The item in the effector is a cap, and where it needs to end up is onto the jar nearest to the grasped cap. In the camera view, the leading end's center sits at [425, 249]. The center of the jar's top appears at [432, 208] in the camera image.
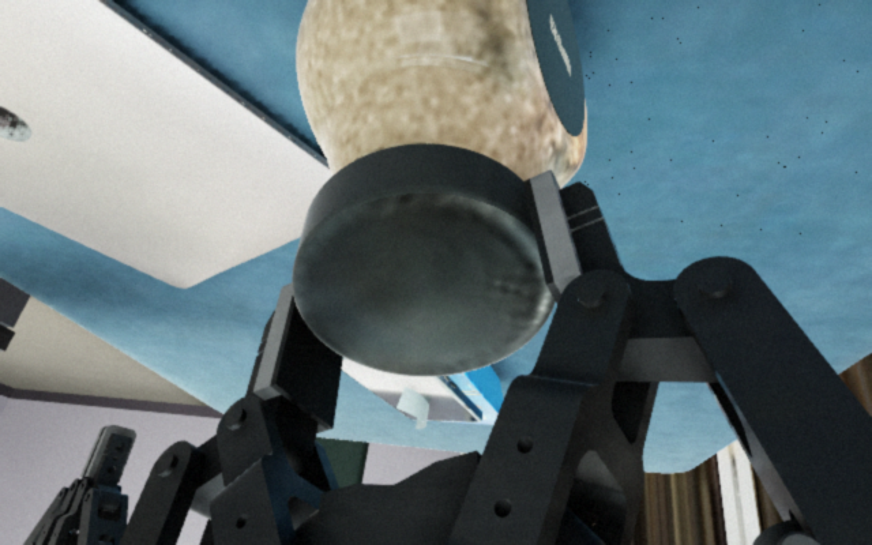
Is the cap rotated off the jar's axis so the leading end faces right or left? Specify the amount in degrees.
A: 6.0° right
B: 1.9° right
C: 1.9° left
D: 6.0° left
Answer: D

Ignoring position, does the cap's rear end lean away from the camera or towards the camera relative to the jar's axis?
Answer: towards

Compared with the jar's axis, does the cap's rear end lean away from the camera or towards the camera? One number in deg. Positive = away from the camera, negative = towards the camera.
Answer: -18.2

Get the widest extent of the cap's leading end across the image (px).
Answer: 244 px

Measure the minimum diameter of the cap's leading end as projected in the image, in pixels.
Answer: 185 px

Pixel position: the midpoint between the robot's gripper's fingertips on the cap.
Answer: [425, 256]

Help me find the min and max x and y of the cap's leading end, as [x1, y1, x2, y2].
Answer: [303, 142, 547, 328]

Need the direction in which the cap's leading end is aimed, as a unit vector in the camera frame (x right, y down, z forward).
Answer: [-0.01, -0.69, 0.72]

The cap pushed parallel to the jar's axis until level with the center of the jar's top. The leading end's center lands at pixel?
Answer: [432, 209]

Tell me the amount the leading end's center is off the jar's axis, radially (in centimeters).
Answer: 0.03 cm
